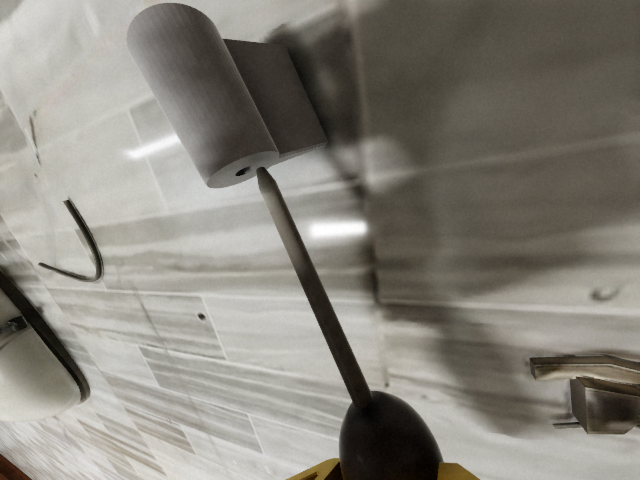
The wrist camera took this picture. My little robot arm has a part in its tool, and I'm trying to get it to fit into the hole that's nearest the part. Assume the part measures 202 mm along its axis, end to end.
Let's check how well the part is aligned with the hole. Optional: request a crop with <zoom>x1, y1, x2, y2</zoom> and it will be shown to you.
<zoom>210, 130, 320, 240</zoom>
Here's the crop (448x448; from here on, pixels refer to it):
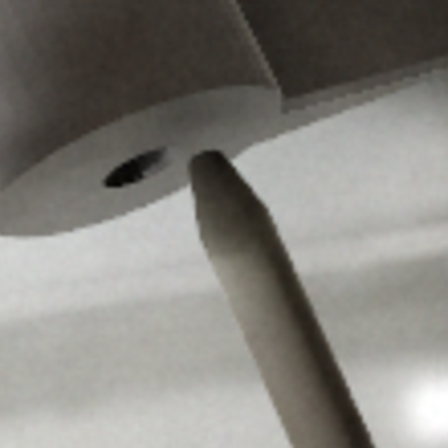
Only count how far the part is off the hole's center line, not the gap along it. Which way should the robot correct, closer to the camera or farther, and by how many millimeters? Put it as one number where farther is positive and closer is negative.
+5 mm
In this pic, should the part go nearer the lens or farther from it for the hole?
Farther
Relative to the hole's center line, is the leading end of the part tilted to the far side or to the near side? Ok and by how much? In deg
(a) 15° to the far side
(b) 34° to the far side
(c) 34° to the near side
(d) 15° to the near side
a
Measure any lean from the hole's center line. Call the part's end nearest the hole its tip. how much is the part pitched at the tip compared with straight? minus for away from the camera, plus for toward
-15°
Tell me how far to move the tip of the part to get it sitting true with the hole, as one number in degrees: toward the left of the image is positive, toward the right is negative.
4°
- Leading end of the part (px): (205, 160)
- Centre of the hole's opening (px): (142, 167)
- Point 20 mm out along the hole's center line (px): (251, 369)
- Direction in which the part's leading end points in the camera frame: [-0.41, -0.91, 0.10]
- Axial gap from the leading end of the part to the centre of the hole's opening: 3 mm
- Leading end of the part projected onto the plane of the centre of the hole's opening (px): (189, 129)
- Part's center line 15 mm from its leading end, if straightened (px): (289, 321)
